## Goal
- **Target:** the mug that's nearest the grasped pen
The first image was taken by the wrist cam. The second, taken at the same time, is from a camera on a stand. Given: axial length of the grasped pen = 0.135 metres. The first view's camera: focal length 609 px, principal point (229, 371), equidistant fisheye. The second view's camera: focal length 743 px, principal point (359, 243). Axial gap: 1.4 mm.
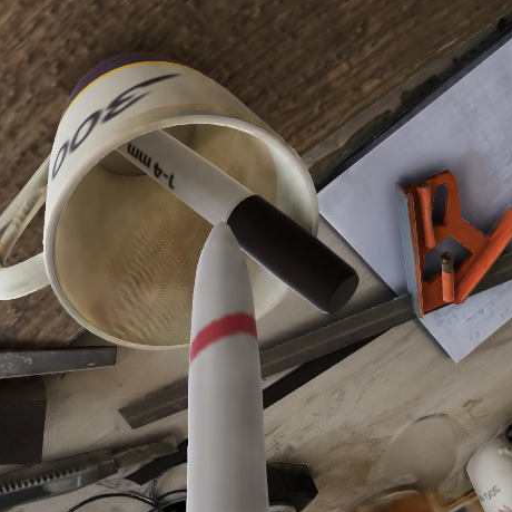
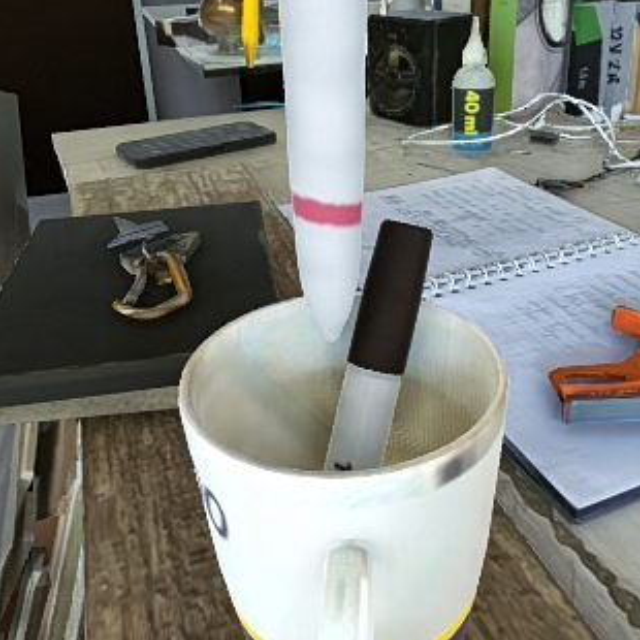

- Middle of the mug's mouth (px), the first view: (185, 245)
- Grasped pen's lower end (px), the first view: (221, 223)
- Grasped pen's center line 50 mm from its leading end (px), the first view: (224, 357)
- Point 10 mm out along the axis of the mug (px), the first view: (194, 264)
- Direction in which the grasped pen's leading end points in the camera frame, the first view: [-0.02, -0.80, 0.60]
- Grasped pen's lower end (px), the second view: (331, 341)
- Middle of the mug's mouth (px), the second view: (343, 369)
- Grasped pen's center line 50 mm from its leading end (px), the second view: (327, 194)
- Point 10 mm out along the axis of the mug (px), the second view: (341, 336)
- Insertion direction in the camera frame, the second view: [0.03, 0.92, 0.39]
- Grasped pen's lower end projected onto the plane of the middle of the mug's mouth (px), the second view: (331, 345)
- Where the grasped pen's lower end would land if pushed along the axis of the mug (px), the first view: (220, 220)
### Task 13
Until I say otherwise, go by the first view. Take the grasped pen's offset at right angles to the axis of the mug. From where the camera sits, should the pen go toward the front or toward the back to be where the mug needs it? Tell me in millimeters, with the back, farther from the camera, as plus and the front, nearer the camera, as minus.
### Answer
+3 mm
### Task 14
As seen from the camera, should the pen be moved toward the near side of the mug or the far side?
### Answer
far
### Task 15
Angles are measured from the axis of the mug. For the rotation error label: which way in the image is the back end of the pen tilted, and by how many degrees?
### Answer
Left, 17°
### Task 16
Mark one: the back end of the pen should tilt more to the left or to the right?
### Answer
right
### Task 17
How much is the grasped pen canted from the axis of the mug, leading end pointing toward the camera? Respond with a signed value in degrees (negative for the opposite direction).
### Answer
1
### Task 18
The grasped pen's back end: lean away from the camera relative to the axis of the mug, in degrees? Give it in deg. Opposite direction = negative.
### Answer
1
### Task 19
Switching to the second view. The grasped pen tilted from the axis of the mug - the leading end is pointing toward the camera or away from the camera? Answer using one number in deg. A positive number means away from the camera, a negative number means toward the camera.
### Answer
17
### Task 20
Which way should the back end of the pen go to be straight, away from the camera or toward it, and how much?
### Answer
Away from the camera, 17 degrees.
